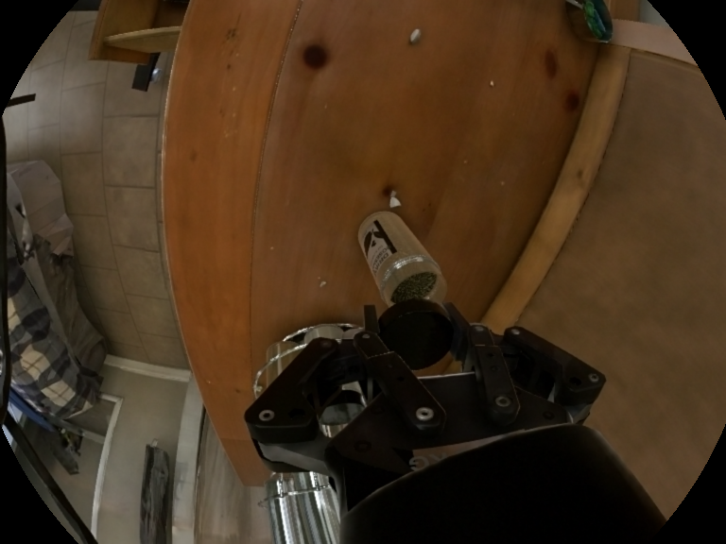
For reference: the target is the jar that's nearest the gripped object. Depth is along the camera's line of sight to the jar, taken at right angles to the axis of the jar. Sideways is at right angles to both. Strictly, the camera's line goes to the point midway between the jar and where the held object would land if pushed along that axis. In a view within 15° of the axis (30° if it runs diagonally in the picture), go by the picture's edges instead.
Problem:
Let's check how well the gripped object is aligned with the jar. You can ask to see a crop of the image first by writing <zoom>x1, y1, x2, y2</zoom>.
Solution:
<zoom>340, 230, 490, 380</zoom>
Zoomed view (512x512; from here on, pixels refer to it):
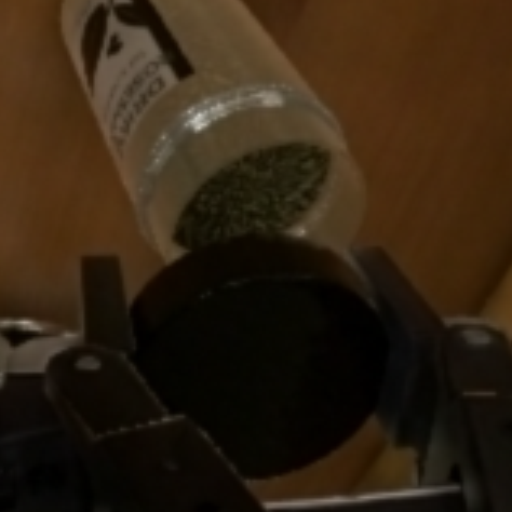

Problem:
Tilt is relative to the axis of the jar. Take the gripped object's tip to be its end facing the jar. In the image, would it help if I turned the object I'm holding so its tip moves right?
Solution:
No

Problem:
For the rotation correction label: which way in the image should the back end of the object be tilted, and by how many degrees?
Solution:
Right, 4°

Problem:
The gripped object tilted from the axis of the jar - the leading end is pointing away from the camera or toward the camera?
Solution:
away

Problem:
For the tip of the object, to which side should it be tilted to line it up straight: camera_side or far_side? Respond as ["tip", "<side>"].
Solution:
["tip", "camera_side"]

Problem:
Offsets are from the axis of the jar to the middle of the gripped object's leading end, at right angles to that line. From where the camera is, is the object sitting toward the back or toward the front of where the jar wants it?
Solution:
back

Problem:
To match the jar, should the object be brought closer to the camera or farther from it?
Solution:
Closer

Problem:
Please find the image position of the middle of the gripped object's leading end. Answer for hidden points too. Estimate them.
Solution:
(246, 342)

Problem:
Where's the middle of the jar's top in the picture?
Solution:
(269, 227)

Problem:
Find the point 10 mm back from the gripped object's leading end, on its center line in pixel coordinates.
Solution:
(258, 380)

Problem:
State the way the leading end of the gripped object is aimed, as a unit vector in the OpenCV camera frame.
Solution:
[-0.05, -0.44, 0.90]

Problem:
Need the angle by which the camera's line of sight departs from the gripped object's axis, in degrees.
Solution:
40°

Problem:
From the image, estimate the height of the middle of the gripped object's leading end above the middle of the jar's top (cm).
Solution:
1.8 cm

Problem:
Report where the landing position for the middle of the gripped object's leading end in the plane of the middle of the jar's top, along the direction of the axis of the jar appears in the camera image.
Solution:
(213, 273)

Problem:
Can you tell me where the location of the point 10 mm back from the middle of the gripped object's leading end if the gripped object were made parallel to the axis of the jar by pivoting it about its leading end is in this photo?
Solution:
(266, 385)
